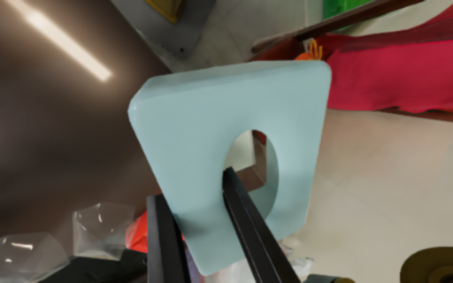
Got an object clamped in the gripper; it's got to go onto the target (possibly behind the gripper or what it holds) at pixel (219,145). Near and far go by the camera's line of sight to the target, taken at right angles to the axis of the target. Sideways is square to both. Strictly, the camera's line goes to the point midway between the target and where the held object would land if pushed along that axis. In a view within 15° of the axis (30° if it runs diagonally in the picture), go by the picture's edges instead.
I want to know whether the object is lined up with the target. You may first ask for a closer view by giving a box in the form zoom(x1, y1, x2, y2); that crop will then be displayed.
zoom(50, 33, 300, 283)
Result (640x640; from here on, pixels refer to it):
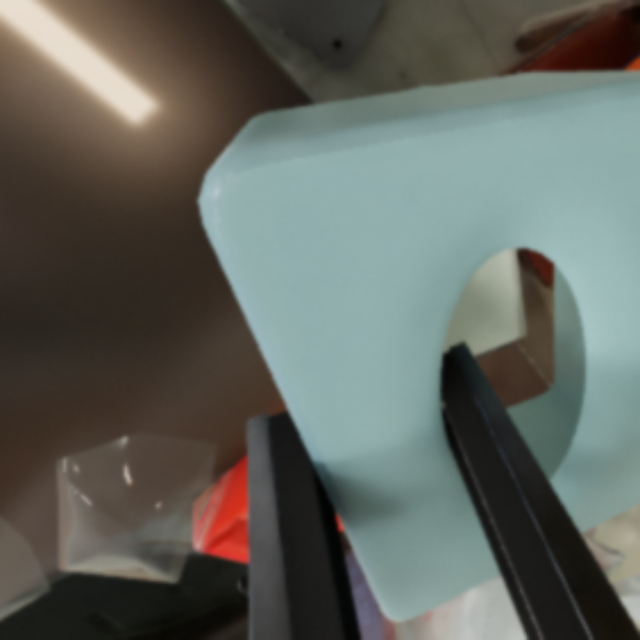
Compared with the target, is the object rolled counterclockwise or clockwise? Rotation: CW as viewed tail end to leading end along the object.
clockwise
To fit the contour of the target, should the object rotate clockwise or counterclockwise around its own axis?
counterclockwise
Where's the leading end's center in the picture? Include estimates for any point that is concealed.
[444, 297]
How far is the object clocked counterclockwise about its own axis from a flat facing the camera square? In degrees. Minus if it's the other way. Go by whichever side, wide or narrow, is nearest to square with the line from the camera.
-23
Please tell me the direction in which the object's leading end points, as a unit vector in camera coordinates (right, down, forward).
[-0.34, -0.39, 0.86]
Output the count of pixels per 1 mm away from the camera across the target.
1.8
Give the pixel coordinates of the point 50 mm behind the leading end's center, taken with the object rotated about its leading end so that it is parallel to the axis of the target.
[495, 367]
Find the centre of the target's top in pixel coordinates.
[433, 287]
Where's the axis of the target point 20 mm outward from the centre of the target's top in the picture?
[447, 307]
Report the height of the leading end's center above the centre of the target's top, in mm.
19.0 mm
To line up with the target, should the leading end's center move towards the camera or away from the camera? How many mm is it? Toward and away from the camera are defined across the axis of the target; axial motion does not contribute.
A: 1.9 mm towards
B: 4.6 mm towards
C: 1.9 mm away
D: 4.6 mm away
D
